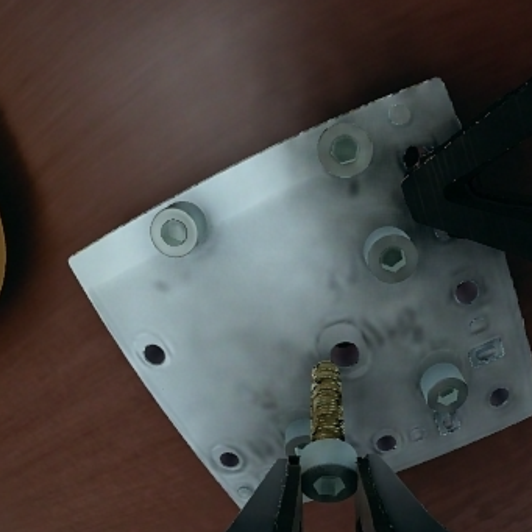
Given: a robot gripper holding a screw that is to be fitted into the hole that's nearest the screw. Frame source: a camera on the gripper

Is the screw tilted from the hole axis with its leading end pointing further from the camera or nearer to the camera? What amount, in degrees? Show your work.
If it were straight, the screw would be seen about 31° from end-on
It's seen about 33° from end-on
Its tail end leans 33 - 31 = 2° further from the camera, so its leading end points nearer to the camera
=> 2° nearer
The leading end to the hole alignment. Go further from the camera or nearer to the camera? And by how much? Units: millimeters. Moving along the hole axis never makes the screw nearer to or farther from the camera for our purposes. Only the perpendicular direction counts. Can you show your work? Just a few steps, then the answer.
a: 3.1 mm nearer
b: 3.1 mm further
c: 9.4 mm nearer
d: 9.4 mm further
Leading end at [326, 369], hole at [344, 355]
Gap along the axis ≈ 1.6 mm
Pushed straight in, it lands at [326, 366]
Its miss has a component of 9.5 px further from the camera
Scale that way ≈ 3.06 px/mm
Offset = 9.5 / 3.06 = 3.1 mm
=> a
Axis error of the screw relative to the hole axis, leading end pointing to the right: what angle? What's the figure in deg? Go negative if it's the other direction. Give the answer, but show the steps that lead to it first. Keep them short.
Leading end at [326, 369]
30 mm back along its center line: [328, 441]
If it were straight, that would be at [329, 437]
The difference has a component of 1.7 px to the left
At about 4.47 px/mm, that's 1.7 / 4.47 = 0.4 mm
Its tail end leans asin(0.4 / 30) = 1° that way, so its leading end points to the right
=> 1
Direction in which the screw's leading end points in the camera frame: [-0.01, -0.40, 0.92]
